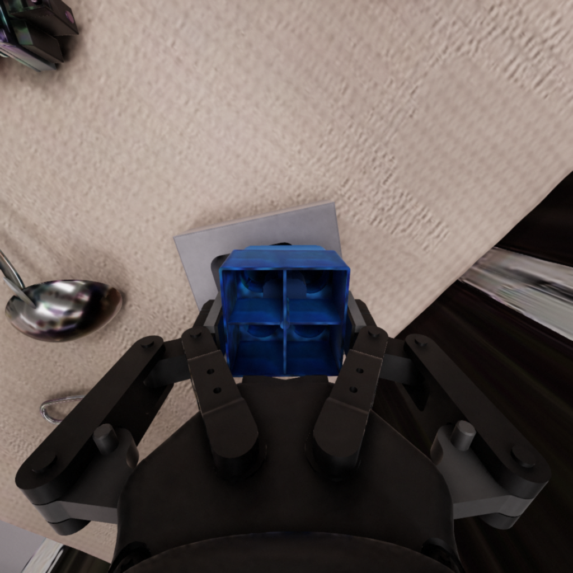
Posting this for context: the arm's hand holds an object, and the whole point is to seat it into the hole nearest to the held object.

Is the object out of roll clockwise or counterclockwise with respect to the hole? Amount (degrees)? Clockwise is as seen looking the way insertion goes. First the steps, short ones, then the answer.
Across its leading end, its midline runs from [242, 287] to [326, 287]
Matched to the hole, that would run from [243, 295] to [326, 279]
So it's rolled about 12° clockwise
So: clockwise, 12 degrees
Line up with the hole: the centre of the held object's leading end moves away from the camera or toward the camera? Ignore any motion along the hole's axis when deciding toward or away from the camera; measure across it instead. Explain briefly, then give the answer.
Leading end at [284, 287], hole at [261, 290]
Gap along the axis ≈ 0.9 mm
Pushed straight in, it lands at [284, 287]
Its miss has a component of 6.2 px toward the camera
Scale that way ≈ 1.31 px/mm
Offset = 6.2 / 1.31 = 4.7 mm
So: away
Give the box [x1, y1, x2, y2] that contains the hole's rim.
[207, 240, 310, 335]
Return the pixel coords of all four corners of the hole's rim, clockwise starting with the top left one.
[207, 258], [294, 240], [310, 320], [232, 335]
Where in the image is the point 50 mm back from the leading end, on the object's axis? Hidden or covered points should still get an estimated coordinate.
[284, 319]
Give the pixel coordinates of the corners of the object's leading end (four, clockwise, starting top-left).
[240, 245], [328, 245], [324, 325], [244, 326]
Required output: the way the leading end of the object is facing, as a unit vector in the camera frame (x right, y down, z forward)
[-0.01, -0.34, 0.94]
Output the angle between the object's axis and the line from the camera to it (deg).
20 degrees
